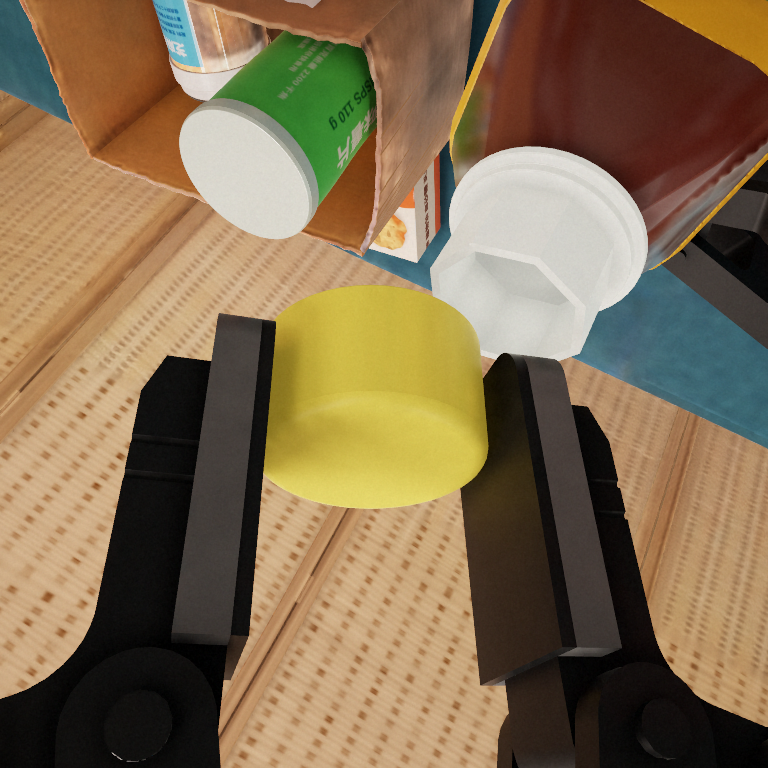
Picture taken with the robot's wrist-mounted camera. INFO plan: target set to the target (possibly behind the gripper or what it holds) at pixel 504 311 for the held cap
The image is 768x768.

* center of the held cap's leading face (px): [371, 356]
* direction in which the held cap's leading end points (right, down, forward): [-0.01, -0.84, 0.55]
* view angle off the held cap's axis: 54 degrees
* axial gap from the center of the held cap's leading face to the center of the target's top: 16.7 mm
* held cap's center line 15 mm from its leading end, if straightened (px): [319, 437]
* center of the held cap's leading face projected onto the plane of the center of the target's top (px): [420, 279]
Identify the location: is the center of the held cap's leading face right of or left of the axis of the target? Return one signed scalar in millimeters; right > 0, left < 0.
-13.5
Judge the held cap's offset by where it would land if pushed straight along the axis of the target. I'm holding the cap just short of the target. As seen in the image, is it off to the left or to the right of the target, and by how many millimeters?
To the left, 13.5 mm
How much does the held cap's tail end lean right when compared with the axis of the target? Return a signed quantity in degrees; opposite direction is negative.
27
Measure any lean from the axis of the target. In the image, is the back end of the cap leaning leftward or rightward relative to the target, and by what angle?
Rightward, 27°
